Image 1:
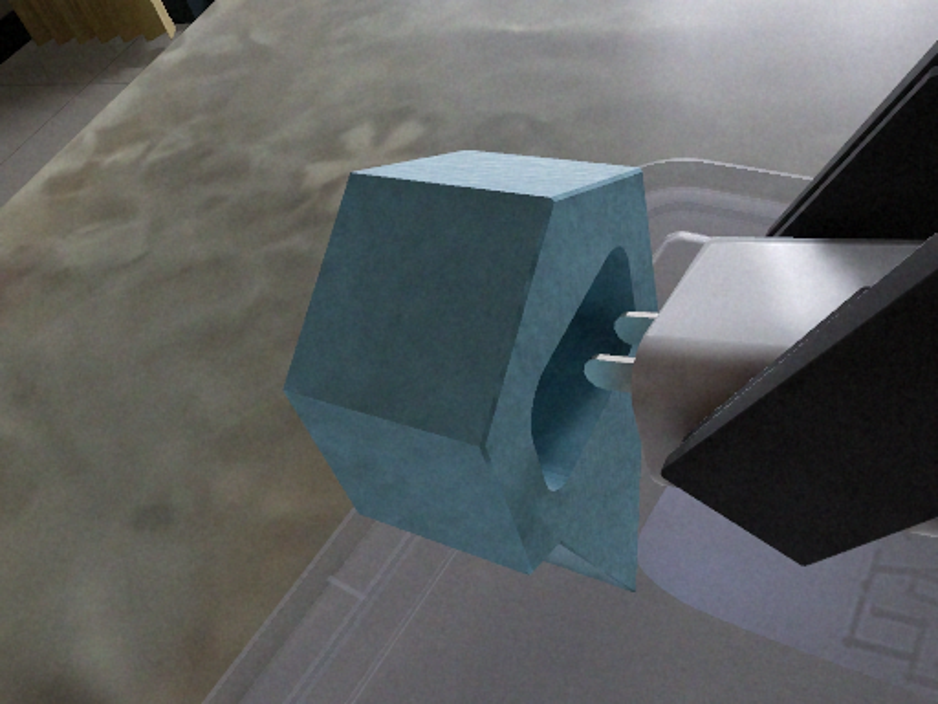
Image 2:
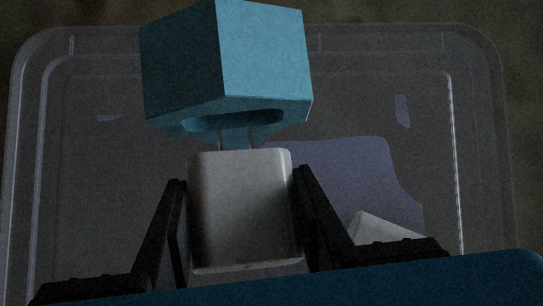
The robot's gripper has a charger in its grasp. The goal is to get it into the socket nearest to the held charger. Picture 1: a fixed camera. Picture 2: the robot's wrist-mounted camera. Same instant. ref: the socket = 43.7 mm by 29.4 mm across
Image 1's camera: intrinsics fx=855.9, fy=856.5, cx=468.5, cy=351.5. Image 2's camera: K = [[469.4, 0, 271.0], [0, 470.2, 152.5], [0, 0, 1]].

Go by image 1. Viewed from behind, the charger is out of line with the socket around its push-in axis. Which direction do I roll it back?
Counterclockwise
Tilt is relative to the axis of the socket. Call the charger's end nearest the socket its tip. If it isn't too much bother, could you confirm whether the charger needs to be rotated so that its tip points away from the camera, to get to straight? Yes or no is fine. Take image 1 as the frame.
No
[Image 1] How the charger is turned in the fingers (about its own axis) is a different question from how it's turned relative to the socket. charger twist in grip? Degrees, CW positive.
+8°
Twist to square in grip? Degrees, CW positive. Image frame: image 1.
-8°
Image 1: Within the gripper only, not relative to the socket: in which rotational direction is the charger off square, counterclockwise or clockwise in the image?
Clockwise
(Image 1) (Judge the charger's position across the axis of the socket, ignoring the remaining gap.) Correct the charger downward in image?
Yes
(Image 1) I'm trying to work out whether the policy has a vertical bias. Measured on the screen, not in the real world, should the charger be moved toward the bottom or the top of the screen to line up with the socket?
Bottom
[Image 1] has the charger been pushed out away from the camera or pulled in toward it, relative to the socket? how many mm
pulled in toward the camera, 4 mm
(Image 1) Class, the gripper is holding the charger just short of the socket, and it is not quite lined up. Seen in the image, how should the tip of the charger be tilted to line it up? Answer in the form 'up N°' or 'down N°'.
up 6°
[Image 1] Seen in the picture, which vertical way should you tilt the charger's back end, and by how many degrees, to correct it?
Down, 6°
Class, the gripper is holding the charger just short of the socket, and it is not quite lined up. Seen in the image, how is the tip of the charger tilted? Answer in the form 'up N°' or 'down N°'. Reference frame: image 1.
down 6°
